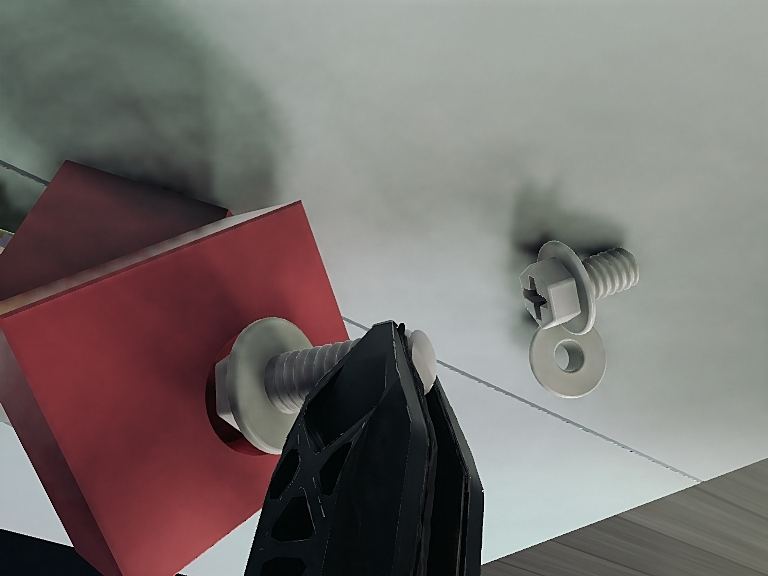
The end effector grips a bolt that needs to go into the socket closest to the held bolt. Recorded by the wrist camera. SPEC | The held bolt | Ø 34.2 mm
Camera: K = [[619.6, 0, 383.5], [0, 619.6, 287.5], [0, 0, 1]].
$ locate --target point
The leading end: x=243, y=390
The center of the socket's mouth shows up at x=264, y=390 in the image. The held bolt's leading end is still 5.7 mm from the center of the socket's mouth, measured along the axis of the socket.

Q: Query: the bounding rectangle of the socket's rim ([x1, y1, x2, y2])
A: [205, 326, 316, 455]
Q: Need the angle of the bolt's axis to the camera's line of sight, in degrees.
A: 46°
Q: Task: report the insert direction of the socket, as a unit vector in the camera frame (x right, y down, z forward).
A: [-0.68, 0.04, 0.73]
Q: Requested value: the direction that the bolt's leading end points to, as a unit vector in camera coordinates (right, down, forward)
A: [-0.85, 0.20, 0.49]
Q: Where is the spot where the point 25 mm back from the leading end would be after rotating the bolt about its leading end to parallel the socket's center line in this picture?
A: x=299, y=399
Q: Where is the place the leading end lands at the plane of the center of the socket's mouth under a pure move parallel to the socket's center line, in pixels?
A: x=232, y=388
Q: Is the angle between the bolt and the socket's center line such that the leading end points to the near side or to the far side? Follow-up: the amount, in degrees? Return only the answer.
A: near side, 14°
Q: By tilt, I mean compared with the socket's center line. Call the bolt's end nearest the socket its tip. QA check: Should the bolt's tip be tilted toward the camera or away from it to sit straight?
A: The tip should be tilted 14° away from the camera.
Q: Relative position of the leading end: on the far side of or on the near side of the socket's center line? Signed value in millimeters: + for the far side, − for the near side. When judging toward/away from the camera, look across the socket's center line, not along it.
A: -10.0
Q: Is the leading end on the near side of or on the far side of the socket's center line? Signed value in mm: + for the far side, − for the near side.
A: -10.0
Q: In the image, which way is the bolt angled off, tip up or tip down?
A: Tip down
